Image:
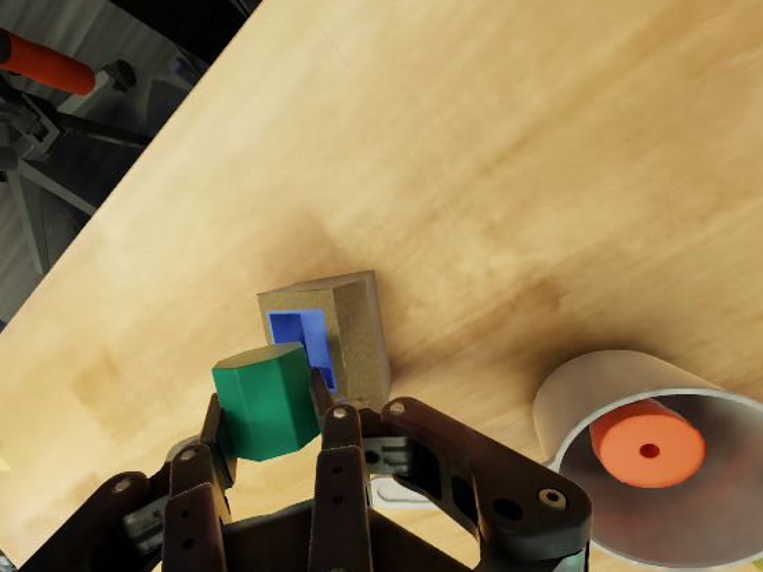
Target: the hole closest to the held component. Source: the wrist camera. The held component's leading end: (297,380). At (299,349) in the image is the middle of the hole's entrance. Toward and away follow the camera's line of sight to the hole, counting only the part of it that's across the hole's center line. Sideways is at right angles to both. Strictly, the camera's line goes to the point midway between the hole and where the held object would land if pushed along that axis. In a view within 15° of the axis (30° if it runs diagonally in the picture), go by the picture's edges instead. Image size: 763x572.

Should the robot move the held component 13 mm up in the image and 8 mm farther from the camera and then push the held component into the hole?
Not yet. Swing the held component's tail end 5.8° farther from the camera, pivoting on its leading end. Turn it 5.0° clockwise, as seen from its tail end. Then make that move, and slide it straight in.
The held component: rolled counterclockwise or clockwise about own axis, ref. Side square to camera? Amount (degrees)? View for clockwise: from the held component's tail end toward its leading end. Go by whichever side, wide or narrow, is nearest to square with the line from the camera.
clockwise, 20.5°
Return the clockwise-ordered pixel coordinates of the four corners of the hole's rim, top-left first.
(269,313), (320,313), (334,389), (282,379)
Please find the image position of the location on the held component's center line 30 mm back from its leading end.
(249,406)
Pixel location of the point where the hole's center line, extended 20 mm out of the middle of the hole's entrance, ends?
(270,362)
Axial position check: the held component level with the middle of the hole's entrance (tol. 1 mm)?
no
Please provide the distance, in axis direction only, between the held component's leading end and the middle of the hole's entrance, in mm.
16 mm
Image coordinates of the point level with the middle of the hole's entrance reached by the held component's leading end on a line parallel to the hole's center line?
(320,368)
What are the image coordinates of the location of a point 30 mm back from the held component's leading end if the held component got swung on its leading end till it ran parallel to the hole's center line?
(245,408)
